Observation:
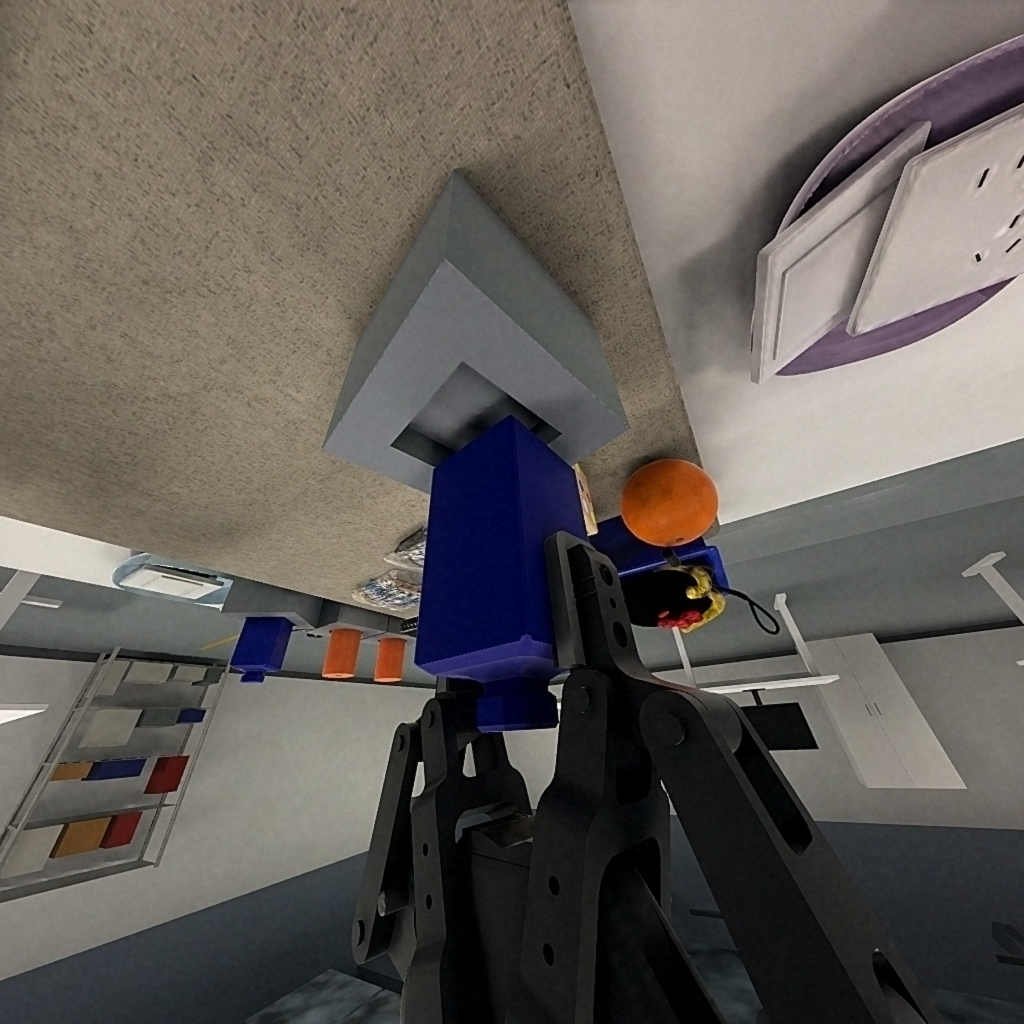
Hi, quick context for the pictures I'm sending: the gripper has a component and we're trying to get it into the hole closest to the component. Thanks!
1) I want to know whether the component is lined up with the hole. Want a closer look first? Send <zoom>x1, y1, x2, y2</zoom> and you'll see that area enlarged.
<zoom>250, 200, 870, 820</zoom>
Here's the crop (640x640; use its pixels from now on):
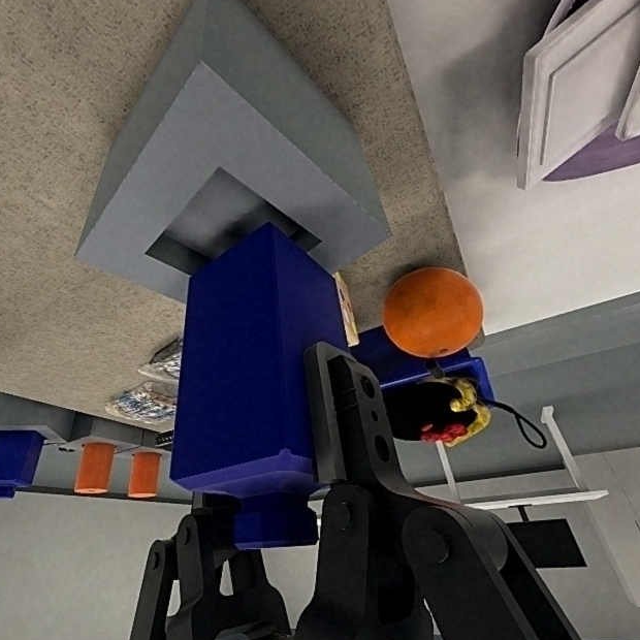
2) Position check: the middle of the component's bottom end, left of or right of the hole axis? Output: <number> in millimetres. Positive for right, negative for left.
11.8
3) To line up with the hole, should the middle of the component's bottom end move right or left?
Left
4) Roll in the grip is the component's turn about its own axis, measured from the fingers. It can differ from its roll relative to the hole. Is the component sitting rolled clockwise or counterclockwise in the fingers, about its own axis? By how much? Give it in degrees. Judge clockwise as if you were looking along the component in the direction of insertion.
Clockwise, 6 deg
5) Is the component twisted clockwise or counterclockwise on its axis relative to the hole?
Clockwise
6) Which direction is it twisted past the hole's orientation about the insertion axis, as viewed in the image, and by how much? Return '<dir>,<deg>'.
clockwise,6
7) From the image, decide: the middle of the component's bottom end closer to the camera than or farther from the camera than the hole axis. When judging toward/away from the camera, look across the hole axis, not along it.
Farther
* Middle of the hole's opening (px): [233, 247]
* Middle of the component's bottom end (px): [263, 277]
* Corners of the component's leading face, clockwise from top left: [187, 276], [269, 218], [336, 278], [259, 319]
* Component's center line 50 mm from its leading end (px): [269, 390]
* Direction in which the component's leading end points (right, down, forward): [-0.05, -0.84, 0.55]
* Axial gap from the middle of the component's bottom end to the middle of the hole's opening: 3.7 mm
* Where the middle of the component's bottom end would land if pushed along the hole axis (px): [263, 271]
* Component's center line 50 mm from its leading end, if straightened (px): [270, 390]
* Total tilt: 1 deg
